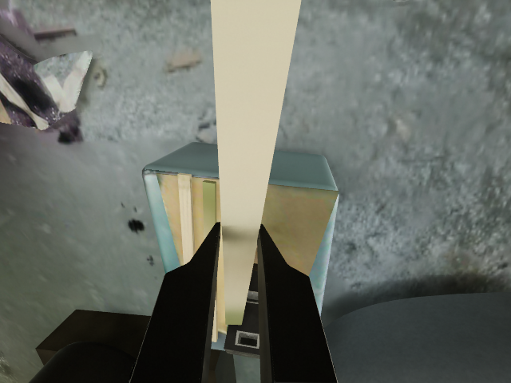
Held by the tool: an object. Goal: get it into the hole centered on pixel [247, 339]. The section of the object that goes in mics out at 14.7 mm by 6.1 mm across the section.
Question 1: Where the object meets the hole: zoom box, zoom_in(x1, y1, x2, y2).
zoom_in(170, 280, 270, 380)
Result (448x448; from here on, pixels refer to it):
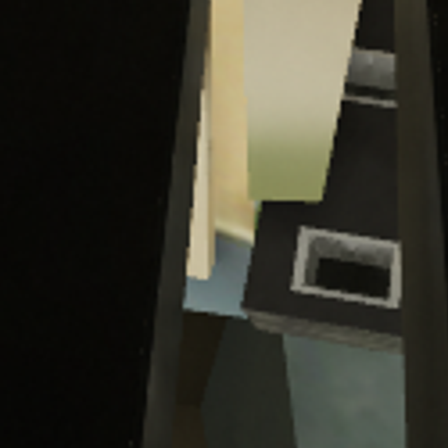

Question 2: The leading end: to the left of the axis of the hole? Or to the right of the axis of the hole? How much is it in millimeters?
left, 12 mm

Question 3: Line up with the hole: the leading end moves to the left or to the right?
right

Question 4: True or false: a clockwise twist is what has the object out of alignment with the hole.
False

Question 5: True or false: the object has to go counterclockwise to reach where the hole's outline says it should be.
False.

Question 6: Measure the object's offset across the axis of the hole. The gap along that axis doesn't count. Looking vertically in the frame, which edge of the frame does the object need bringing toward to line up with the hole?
The bottom edge

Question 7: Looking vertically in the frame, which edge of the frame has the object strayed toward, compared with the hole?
The top edge

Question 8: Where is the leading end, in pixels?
(285, 184)

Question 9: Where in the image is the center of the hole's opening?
(348, 266)

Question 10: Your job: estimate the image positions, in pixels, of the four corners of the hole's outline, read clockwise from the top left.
(309, 234), (395, 248), (388, 300), (300, 285)

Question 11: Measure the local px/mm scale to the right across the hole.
5.0

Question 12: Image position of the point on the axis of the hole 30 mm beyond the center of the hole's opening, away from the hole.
(338, 236)

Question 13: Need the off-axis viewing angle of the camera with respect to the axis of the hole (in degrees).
10 deg

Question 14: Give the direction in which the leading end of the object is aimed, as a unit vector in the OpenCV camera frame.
[-0.09, 0.63, 0.77]

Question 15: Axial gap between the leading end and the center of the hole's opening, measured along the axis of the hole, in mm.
Unclear when looking along the axis: about 0 to 24 mm. A look from the side would help.

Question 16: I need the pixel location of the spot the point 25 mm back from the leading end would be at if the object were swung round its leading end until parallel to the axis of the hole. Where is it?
(271, 152)

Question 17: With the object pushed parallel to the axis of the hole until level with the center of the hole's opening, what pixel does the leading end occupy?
(290, 197)
